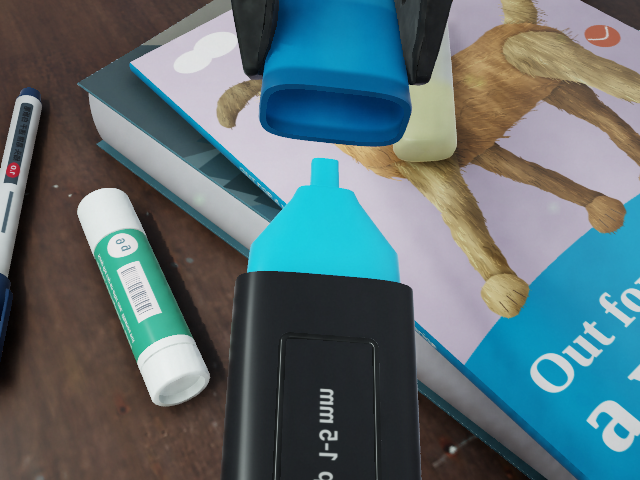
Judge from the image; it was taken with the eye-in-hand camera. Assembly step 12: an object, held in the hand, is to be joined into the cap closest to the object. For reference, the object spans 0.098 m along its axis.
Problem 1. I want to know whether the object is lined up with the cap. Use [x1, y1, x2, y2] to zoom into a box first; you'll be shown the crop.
[180, 30, 530, 380]
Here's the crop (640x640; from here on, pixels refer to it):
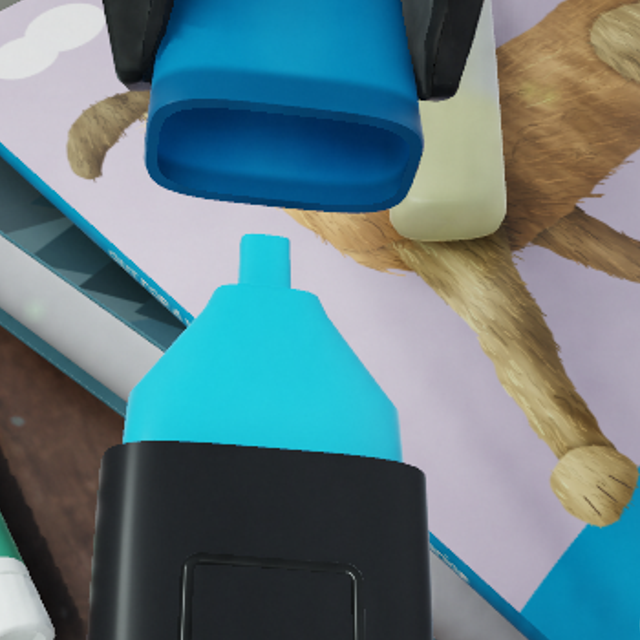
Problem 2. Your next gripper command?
Swing the object's rear end 7.5° toward the camera, pivoting on its leading end. Move the object 1.7 mm right. Then slide it straight in.
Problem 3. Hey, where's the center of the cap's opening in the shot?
[283, 158]
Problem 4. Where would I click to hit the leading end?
[264, 234]
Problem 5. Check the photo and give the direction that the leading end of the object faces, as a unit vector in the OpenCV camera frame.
[0.02, -0.88, 0.48]
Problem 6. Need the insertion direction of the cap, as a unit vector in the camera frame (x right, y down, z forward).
[0.01, -0.81, 0.59]
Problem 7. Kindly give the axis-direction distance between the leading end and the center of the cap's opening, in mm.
9.3 mm
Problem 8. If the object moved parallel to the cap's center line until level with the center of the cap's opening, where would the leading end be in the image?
[265, 163]
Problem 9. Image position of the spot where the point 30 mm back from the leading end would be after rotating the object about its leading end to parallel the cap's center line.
[263, 511]
